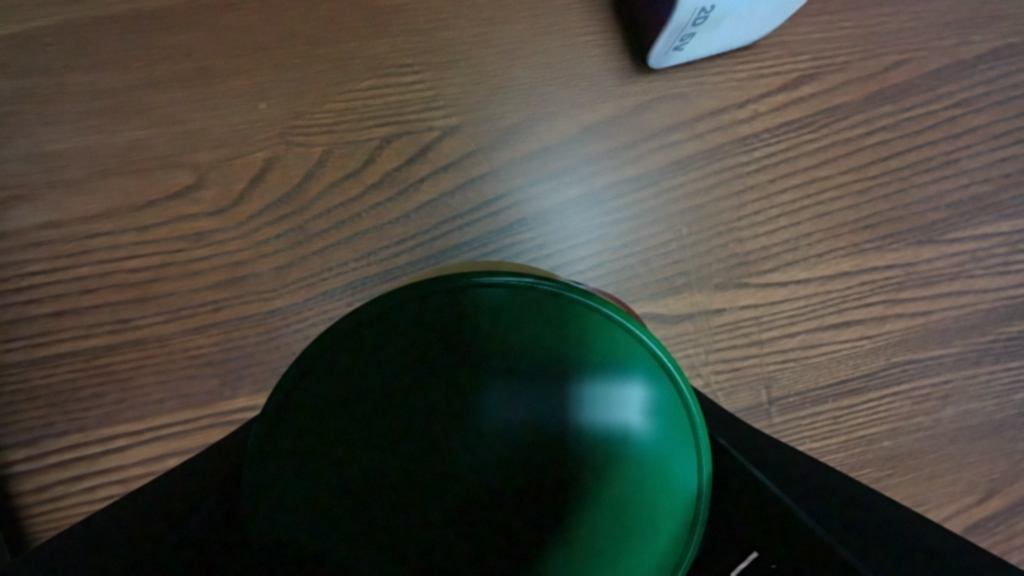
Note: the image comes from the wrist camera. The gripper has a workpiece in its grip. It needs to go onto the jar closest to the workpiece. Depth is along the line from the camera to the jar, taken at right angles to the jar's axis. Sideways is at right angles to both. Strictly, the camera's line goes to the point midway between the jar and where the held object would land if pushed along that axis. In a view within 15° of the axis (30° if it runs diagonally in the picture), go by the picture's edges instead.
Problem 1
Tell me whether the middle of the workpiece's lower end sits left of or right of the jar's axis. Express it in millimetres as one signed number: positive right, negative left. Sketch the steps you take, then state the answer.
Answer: Leading end at (488, 425), jar at (570, 380)
Gap along the axis ≈ 32.4 mm
Pushed straight on, it lands at (485, 385)
Its miss has a component of 74.8 px left
Scale that way ≈ 3.34 px/mm
Offset = 74.8 / 3.34 = 22.4 mm
So: -22.4

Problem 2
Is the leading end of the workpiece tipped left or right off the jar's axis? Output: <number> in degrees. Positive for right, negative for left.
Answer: 5

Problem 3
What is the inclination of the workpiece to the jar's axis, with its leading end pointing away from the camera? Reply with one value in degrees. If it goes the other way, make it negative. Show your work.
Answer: Leading end at (488, 425)
20 mm back along its center line: (490, 503)
If it were straight, that would be at (492, 479)
The difference has a component of 20.0 px farther from the camera
At about 7.21 px/mm, that's 20.0 / 7.21 = 2.8 mm
Its tail end leans asin(2.8 / 20) = 8° that way, so its leading end points closer to the camera
So: -8

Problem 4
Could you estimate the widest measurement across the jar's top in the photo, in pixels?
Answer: 196

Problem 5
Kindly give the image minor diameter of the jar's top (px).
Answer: 187

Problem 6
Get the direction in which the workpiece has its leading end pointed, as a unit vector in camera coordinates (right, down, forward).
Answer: [-0.09, -0.12, 0.99]

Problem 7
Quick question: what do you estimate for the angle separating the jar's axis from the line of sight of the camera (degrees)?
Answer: 20
